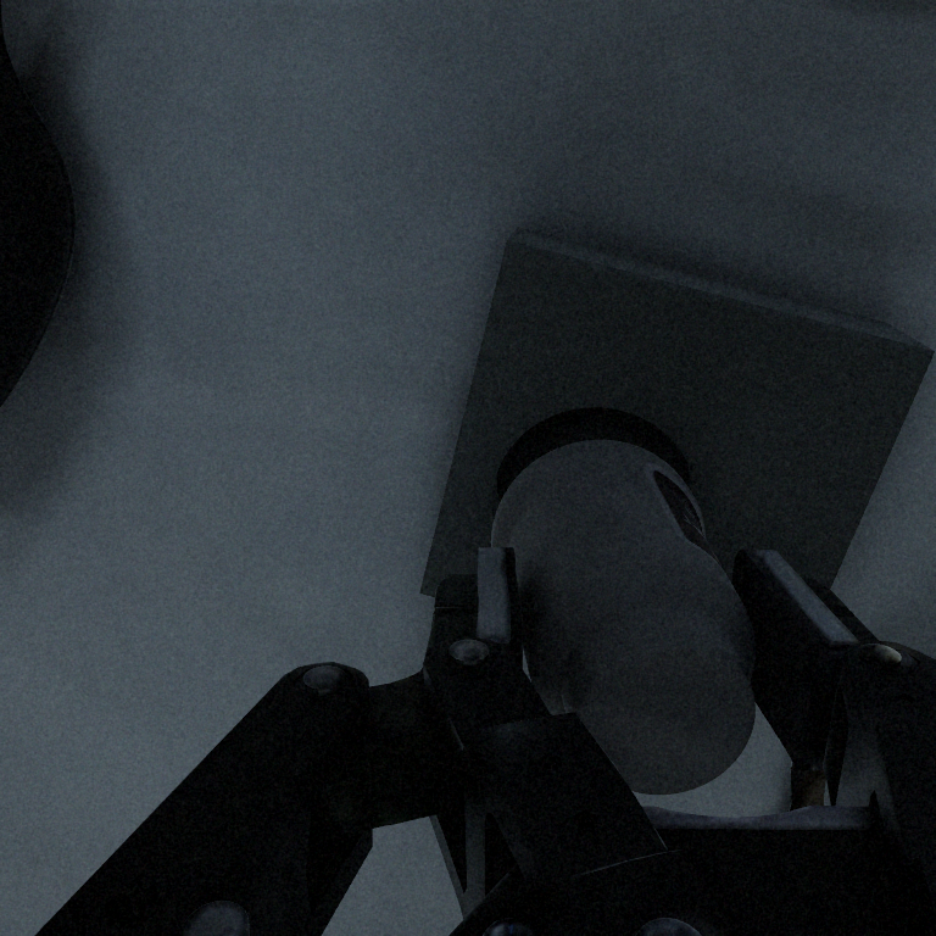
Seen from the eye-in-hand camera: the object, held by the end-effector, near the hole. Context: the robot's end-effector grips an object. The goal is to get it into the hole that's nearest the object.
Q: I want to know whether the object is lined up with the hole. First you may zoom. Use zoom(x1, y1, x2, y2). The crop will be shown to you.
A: zoom(300, 250, 860, 810)
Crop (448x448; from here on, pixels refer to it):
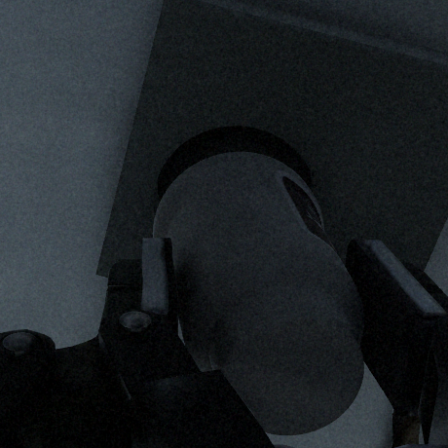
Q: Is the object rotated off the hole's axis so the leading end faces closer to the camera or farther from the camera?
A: farther
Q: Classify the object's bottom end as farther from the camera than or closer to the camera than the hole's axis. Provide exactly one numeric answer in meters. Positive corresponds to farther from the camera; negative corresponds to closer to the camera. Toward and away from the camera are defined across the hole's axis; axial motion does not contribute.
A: 0.0025
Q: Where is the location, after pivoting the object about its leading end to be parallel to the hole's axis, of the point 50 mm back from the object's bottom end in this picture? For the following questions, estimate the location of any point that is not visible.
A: (237, 328)
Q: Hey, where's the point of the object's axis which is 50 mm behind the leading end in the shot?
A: (267, 320)
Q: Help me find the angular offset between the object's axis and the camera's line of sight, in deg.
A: 23.4°
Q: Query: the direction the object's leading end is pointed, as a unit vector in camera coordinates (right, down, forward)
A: [0.00, -0.30, 0.95]
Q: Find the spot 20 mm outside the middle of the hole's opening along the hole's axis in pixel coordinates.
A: (234, 232)
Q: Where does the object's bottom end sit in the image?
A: (235, 230)
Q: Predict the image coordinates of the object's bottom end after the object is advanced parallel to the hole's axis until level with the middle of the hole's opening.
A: (234, 211)
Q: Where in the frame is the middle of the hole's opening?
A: (233, 204)
